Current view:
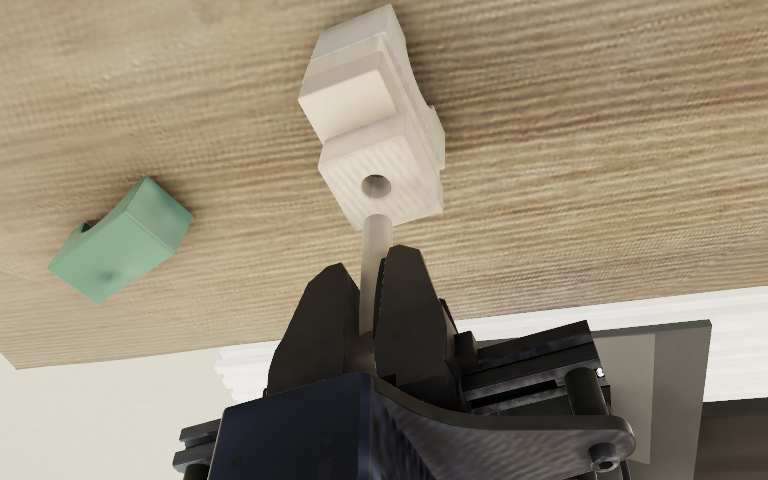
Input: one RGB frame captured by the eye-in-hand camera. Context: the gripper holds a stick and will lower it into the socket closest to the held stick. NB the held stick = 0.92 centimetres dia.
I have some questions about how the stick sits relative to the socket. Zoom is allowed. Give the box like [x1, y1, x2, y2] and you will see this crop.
[320, 150, 470, 300]
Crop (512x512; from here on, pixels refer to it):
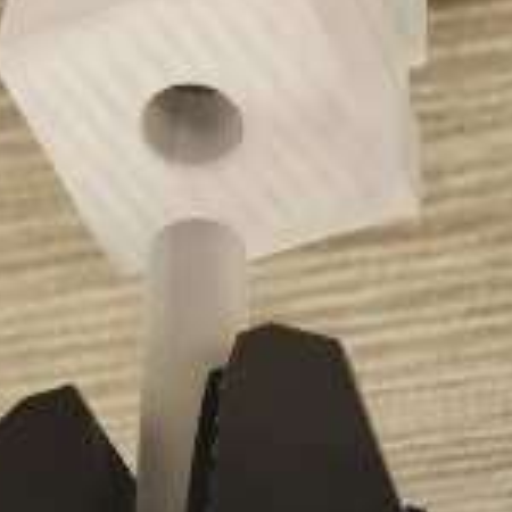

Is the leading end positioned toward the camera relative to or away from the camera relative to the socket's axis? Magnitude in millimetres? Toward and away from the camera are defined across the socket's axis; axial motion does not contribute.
away, 2.9 mm

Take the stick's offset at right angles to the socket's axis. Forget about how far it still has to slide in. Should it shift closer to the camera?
Yes

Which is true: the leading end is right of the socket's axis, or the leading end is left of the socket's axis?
right

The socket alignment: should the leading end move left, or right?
left

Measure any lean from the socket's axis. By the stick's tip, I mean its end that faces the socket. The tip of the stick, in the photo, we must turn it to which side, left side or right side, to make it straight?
right

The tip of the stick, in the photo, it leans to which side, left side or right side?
left

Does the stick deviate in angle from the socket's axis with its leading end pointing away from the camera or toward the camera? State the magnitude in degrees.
away, 1 degree

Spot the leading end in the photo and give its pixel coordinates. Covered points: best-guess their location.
[196, 256]

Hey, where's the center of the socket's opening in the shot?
[191, 129]

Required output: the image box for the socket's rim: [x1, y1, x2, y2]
[140, 87, 241, 170]

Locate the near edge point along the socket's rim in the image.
[196, 87]

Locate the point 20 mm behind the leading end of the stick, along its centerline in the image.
[195, 405]

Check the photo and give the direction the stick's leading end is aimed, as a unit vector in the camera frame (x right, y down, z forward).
[0.00, -0.64, 0.77]

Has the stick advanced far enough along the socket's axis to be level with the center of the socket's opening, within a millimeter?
no

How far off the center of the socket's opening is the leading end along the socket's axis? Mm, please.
15.4 mm

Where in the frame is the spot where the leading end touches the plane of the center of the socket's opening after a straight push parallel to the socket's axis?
[208, 156]
